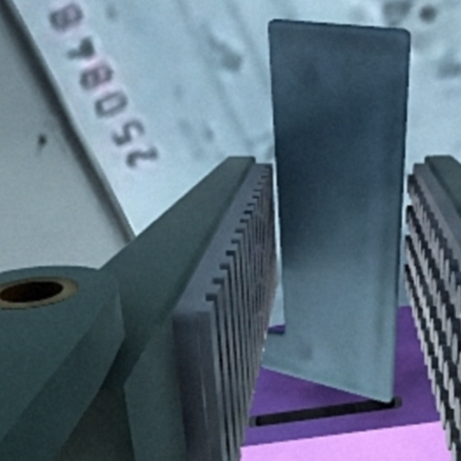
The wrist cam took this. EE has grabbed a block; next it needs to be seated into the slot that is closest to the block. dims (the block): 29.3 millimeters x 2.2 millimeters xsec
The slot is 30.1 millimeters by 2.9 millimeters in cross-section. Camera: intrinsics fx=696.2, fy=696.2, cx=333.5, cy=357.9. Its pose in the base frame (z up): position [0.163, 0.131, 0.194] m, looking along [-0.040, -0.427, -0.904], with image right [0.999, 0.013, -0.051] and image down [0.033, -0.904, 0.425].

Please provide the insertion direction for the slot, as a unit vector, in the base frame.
[0.19, -0.91, -0.36]
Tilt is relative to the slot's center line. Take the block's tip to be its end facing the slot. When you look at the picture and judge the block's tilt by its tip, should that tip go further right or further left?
The tip should go further right.
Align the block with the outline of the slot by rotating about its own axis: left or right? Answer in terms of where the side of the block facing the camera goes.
right
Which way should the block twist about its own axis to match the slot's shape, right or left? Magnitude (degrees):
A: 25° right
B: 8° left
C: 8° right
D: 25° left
A
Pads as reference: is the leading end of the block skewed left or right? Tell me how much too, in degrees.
left, 2°
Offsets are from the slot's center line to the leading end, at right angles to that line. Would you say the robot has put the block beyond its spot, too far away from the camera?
No
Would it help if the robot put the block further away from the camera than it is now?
Yes
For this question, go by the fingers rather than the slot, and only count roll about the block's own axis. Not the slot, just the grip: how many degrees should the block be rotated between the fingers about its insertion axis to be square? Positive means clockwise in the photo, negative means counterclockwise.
-25°
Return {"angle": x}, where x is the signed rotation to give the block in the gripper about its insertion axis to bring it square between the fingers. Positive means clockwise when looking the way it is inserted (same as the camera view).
{"angle": -25}
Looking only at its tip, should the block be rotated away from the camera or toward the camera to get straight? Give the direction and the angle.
Away from the camera, 10°
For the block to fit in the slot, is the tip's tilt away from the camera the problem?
No
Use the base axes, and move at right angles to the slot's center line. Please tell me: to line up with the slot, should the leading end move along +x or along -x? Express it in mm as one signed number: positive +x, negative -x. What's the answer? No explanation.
-2.3
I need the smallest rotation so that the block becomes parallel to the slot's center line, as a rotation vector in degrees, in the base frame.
[14, -2, 12]
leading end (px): [324, 384]
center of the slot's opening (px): [324, 412]
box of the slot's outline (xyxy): [254, 397, 395, 426]
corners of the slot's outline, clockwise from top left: [255, 416], [394, 397], [395, 408], [254, 426]
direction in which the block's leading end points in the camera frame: [-0.03, 0.84, 0.55]
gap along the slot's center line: 10.7 mm
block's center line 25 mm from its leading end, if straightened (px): [294, 289]
